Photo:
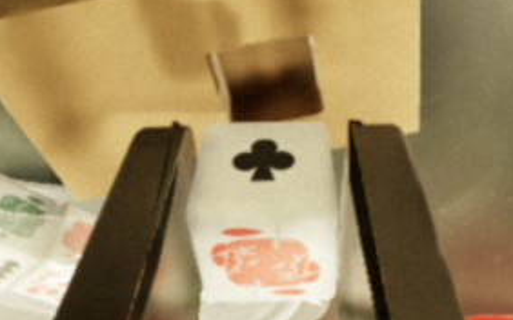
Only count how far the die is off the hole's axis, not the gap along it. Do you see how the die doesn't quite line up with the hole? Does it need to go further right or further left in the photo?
It needs to go further right.
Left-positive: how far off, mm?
1.2 mm
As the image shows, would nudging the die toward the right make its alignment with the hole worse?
No
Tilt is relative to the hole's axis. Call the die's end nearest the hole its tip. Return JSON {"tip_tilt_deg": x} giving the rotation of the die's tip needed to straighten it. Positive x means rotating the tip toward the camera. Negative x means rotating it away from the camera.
{"tip_tilt_deg": 5}
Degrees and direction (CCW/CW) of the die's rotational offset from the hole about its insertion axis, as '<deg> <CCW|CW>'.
8 CW
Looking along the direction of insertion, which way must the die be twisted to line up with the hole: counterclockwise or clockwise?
counterclockwise
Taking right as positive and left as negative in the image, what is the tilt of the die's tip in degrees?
6°
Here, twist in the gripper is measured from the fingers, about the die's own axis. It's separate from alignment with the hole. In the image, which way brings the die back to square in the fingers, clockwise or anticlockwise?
clockwise
